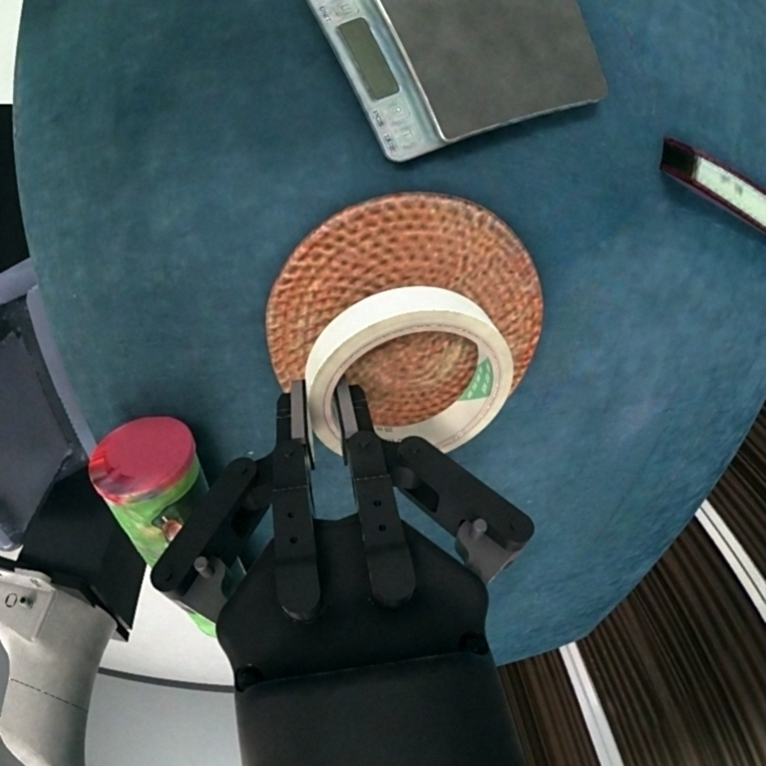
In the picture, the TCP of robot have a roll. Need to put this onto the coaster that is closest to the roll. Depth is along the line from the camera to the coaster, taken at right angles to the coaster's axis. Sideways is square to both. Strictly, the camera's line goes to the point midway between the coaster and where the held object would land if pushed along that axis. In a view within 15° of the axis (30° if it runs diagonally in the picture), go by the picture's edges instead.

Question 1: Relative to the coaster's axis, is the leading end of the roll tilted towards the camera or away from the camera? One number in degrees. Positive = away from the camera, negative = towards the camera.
-9

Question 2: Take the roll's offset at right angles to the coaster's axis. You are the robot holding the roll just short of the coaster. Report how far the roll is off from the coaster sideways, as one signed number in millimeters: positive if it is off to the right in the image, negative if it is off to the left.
-11.5 mm

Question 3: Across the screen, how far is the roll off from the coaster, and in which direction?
11.5 mm to the left

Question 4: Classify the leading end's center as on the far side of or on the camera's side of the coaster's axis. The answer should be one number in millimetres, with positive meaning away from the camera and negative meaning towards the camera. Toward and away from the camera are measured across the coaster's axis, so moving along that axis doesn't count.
0.8
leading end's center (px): [405, 373]
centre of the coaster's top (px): [415, 340]
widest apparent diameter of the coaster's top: 280 px
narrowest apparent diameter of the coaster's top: 248 px
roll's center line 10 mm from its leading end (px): [410, 386]
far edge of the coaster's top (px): [453, 437]
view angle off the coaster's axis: 30°
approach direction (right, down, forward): [-0.14, -0.54, 0.83]
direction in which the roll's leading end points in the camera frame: [-0.19, -0.65, 0.73]
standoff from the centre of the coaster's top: 26.1 mm
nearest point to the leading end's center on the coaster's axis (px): [426, 363]
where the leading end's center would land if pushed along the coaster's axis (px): [396, 349]
